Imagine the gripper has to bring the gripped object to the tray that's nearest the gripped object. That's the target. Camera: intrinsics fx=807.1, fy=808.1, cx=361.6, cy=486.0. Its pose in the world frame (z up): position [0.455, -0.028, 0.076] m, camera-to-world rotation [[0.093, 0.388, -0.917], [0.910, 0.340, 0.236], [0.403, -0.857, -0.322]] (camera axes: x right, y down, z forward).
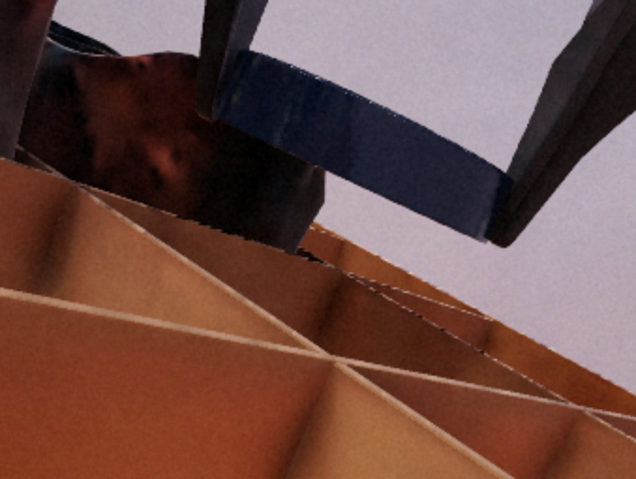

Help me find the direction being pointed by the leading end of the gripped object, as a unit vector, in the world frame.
[0.00, 0.00, -1.00]

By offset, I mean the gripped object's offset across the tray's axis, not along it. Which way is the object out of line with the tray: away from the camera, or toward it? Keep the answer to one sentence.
It is out of line away from the camera.

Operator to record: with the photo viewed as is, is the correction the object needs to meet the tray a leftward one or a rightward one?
Rightward

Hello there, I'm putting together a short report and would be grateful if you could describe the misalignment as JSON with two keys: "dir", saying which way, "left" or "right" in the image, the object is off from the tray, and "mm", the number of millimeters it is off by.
{"dir": "left", "mm": 7.0}

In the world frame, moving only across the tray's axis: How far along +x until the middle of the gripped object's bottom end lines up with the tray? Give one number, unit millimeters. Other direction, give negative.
14.8

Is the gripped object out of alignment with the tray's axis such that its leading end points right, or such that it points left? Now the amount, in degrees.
0°

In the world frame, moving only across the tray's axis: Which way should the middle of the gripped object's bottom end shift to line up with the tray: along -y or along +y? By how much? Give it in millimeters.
5.3 mm +y

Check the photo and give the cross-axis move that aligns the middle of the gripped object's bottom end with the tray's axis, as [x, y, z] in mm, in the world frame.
[14.8, 5.3, 0.0]
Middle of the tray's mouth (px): (340, 300)
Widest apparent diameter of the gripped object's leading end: 298 px
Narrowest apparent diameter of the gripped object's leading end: 3 px
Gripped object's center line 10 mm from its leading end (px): (373, 137)
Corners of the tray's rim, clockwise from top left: (80, 184), (343, 271), (575, 404), (335, 355)
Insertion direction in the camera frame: [-0.40, 0.86, 0.32]
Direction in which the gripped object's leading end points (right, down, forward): [-0.40, 0.86, 0.33]
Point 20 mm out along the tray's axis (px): (379, 209)
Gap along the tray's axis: 22.7 mm
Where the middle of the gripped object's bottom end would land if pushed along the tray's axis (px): (315, 279)
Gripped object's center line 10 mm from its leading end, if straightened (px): (373, 137)
